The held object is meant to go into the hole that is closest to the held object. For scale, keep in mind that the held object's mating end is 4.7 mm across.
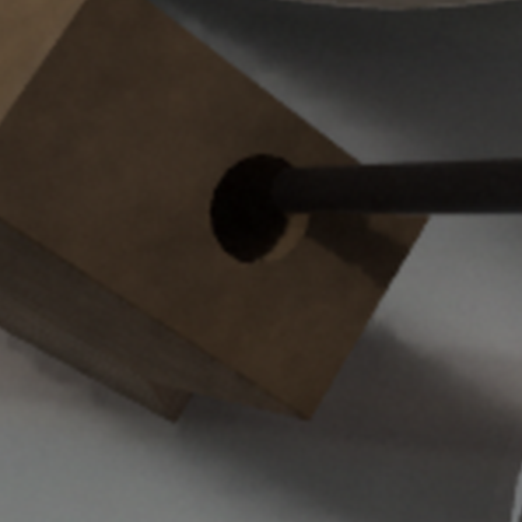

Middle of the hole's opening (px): (261, 209)
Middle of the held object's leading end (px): (289, 190)
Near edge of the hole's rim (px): (210, 201)
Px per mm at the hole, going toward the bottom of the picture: 10.9
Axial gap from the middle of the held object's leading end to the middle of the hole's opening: 0.9 mm
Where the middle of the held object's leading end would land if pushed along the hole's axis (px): (284, 189)
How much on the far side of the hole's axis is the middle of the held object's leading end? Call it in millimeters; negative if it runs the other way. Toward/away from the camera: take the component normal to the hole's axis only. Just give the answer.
2.0
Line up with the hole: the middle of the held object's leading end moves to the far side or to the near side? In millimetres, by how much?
2.0 mm to the near side
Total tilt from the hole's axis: 5 degrees
